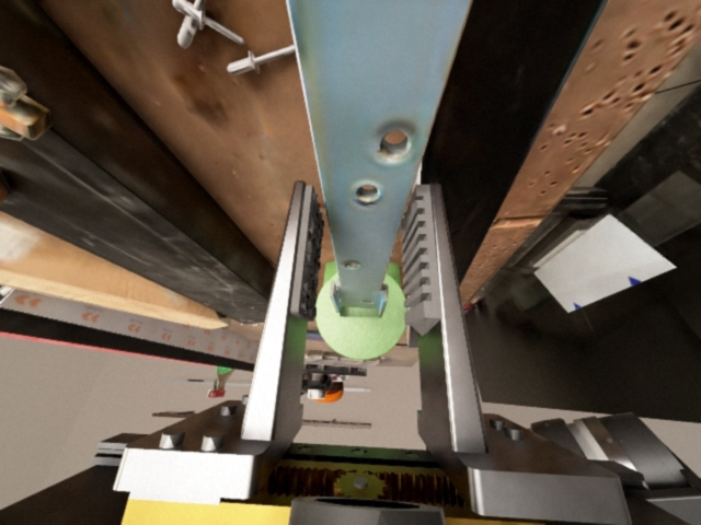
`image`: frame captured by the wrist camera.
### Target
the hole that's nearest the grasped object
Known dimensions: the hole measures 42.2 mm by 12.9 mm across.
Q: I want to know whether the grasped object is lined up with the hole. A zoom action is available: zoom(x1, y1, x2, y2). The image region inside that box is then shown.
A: zoom(250, 230, 430, 410)
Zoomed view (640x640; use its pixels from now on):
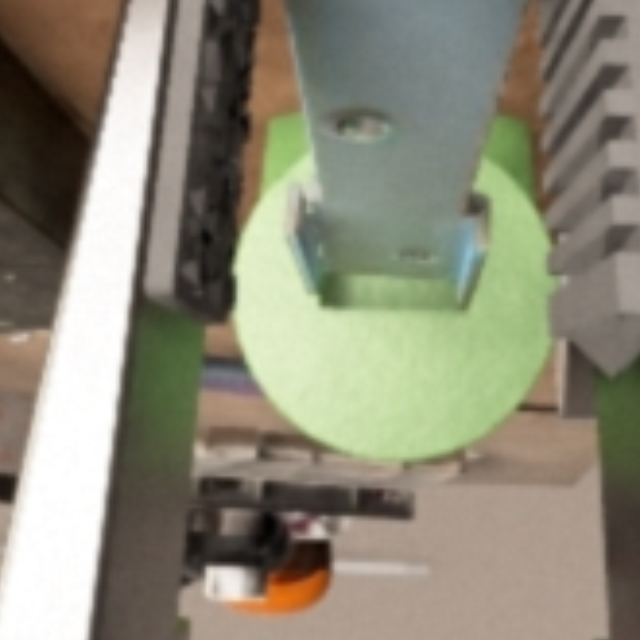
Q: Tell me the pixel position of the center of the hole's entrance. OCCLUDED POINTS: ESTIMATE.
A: [394, 286]
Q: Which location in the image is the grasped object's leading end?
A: [390, 282]
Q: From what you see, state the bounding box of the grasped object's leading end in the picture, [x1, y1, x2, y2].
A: [308, 256, 470, 308]
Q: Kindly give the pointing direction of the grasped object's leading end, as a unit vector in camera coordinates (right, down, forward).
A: [0.03, 0.41, 0.91]
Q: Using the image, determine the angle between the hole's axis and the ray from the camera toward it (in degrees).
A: 2 degrees
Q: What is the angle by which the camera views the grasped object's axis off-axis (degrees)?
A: 13 degrees
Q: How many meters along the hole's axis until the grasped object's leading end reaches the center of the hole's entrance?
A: Can't tell exactly from nearly end-on: about 0.0180 to 0.0430 m. A side view would settle it.
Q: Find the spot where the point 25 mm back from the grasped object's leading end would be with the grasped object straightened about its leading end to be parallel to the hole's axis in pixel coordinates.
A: [387, 277]
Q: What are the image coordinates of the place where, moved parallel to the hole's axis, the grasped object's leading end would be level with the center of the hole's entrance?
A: [391, 286]
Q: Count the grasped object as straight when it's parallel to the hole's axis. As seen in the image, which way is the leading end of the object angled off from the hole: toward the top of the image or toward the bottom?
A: bottom
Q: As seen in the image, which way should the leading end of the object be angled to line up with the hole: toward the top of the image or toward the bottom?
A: top
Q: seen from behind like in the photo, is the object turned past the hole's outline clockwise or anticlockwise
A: clockwise
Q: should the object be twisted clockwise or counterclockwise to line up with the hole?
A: counterclockwise
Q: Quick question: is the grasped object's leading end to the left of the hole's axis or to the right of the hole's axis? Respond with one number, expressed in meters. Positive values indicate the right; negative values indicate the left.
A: -0.0006
